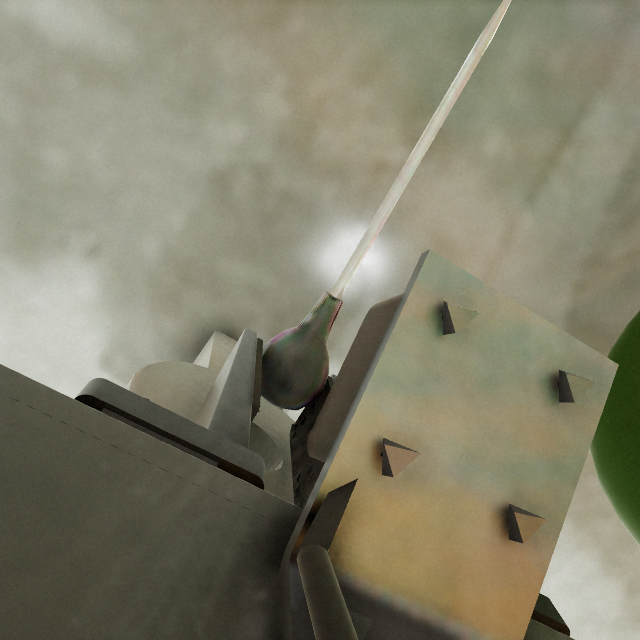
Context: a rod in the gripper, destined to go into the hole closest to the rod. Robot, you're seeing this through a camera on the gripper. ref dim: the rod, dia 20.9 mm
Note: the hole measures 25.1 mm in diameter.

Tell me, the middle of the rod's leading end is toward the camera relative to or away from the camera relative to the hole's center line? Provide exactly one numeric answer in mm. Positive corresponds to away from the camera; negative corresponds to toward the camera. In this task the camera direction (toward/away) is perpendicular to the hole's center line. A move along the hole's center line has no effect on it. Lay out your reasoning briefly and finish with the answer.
Leading end at (273,401), hole at (247,439)
Gap along the axis ≈ 13.5 mm
Pushed straight in, it lands at (247,436)
Its miss has a component of 2.5 px away from the camera
Scale that way ≈ 1.46 px/mm
Offset = 2.5 / 1.46 = 1.7 mm
Answer: 1.7
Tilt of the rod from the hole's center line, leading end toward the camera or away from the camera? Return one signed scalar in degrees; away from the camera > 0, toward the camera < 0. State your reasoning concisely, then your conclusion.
If it were straight, the rod would be seen about 70° from end-on
It's seen about 72° from end-on
Its tail end leans 72 - 70 = 2° away from the camera, so its leading end points toward the camera
Answer: -2
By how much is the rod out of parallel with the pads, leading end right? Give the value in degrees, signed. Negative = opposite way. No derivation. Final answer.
1
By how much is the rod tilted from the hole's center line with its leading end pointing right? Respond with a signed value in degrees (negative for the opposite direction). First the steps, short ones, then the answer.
Leading end at (273,401)
50 mm back along its center line: (361,251)
If it were straight, that would be at (376,261)
The difference has a component of 18.7 px left
At about 3.64 px/mm, that's 18.7 / 3.64 = 5.1 mm
Its tail end leans asin(5.1 / 50) = 6° that way, so its leading end points right
Answer: 6
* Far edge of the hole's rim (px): (257,425)
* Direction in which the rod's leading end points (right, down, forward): [-0.50, 0.85, 0.15]
